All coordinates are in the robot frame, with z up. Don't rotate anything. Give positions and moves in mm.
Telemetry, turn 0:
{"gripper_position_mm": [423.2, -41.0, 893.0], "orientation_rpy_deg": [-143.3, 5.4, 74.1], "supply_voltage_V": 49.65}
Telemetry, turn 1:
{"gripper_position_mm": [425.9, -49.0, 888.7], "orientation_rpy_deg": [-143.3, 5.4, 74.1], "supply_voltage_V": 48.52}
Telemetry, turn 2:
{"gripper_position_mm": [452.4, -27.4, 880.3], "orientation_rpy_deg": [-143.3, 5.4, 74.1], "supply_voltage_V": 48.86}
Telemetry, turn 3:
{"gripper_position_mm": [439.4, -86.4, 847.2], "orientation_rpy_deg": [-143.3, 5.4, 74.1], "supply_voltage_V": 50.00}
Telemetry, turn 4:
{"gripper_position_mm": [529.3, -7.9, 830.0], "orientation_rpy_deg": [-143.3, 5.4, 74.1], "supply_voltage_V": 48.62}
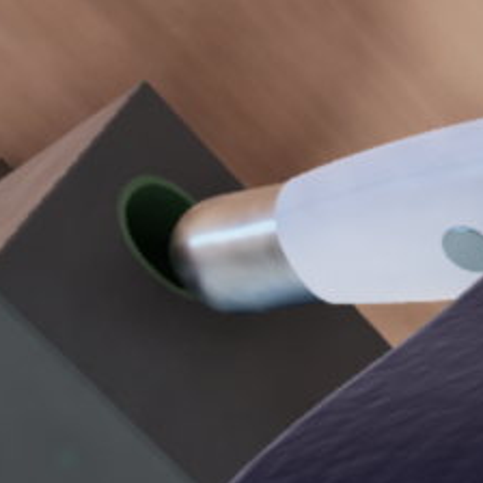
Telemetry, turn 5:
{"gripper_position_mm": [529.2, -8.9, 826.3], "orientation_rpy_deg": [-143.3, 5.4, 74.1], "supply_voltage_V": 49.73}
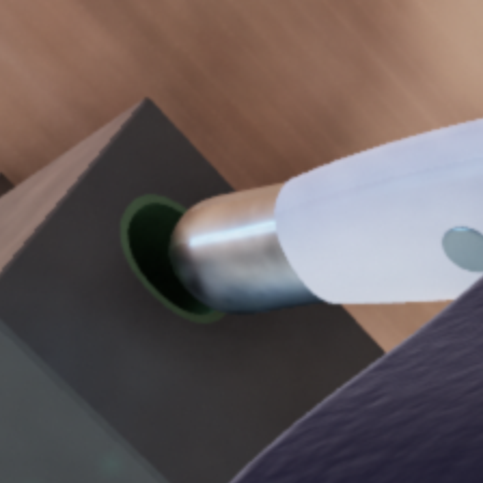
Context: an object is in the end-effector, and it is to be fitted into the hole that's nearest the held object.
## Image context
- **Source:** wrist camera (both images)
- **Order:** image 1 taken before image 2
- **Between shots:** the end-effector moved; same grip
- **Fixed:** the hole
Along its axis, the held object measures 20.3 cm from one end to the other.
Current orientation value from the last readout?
[-143.3, 5.4, 74.1]
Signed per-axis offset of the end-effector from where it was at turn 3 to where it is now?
[89.8, 77.5, -20.9]
